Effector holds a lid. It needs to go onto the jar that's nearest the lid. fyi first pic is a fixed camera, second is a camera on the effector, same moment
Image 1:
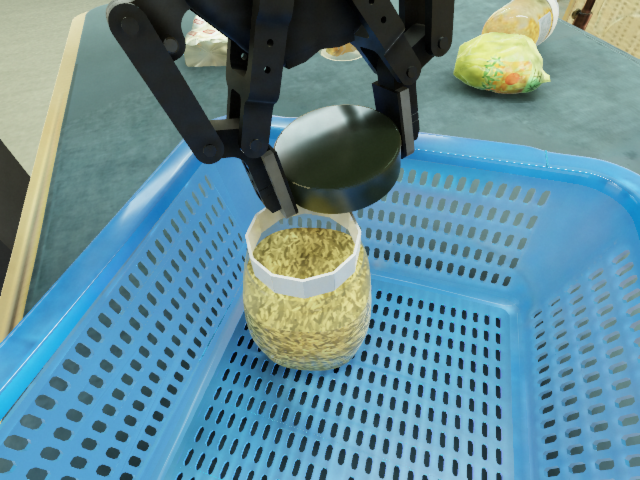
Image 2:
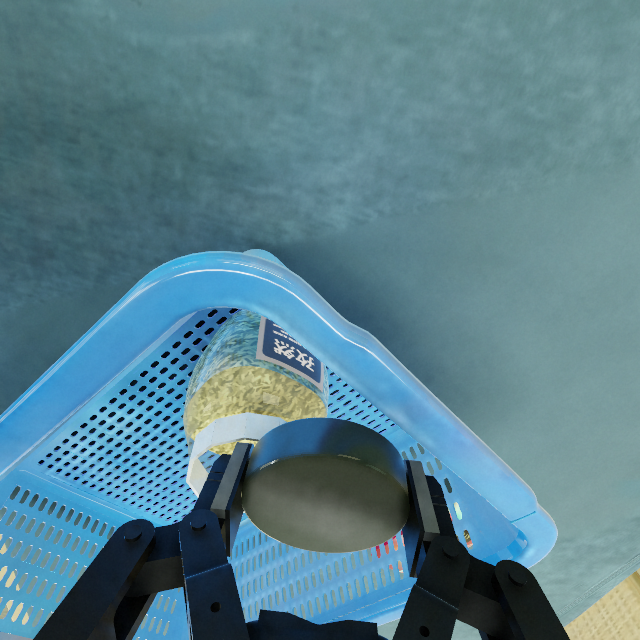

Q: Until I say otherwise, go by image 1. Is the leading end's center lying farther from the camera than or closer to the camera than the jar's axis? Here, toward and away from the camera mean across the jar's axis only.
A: Farther

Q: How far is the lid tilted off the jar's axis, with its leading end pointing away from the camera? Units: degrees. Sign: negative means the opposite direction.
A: 3

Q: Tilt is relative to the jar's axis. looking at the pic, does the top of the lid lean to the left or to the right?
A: left

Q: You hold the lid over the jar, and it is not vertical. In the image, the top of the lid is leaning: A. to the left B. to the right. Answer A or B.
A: A

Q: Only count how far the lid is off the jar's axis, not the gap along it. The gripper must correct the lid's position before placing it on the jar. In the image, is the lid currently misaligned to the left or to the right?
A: To the right

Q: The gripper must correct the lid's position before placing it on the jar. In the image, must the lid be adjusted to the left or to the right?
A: To the left
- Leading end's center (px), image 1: (339, 168)
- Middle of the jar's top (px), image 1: (303, 233)
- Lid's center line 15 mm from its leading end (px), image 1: (335, 146)
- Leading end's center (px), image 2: (326, 470)
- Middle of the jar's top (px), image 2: (249, 479)
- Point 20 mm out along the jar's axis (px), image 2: (244, 521)
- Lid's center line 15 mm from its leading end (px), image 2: (324, 504)
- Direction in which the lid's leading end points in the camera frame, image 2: [0.08, -0.54, 0.84]
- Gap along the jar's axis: 11.2 mm
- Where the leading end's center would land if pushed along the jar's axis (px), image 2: (324, 448)
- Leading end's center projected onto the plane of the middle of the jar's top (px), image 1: (338, 184)
